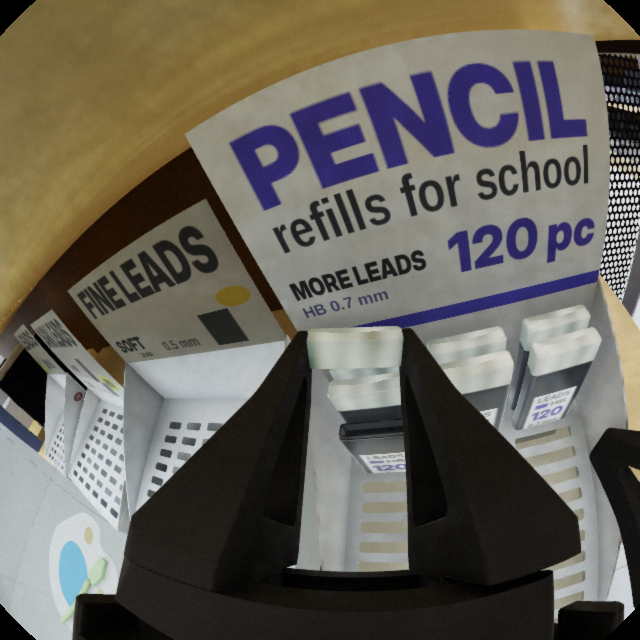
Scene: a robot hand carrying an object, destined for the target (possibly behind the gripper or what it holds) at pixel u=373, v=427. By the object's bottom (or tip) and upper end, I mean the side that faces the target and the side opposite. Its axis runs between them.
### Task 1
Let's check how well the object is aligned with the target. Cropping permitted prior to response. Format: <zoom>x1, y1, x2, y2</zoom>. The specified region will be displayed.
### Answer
<zoom>270, 290, 460, 480</zoom>
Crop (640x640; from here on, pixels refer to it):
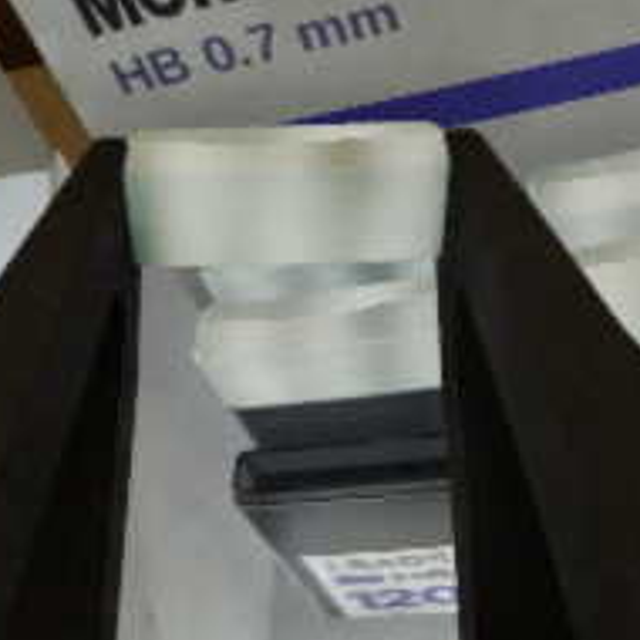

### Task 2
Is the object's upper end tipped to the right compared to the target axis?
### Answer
Yes

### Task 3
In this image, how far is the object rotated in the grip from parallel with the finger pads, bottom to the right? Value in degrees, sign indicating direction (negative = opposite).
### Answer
1

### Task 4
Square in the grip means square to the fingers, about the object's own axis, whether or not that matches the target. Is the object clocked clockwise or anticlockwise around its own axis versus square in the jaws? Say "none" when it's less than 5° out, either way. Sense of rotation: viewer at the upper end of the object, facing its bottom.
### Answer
none

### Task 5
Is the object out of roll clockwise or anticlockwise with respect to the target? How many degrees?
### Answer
Anticlockwise, 6°

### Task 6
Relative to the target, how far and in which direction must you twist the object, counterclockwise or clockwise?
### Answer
Twist it 6° clockwise.

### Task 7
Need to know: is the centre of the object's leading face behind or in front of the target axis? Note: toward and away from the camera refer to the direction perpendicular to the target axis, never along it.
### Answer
Behind

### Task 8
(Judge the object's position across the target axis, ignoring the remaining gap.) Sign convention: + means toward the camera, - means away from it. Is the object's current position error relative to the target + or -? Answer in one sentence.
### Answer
The error is -.

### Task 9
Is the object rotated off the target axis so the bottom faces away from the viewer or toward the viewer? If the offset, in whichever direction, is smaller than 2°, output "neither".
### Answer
Toward

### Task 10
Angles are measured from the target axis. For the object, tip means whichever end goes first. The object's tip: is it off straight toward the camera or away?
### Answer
Toward, by 5°.
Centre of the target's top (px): (350, 464)
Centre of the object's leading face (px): (287, 241)
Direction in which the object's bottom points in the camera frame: [0.09, 0.86, 0.50]
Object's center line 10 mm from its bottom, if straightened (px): (258, 177)
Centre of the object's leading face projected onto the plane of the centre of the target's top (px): (358, 398)
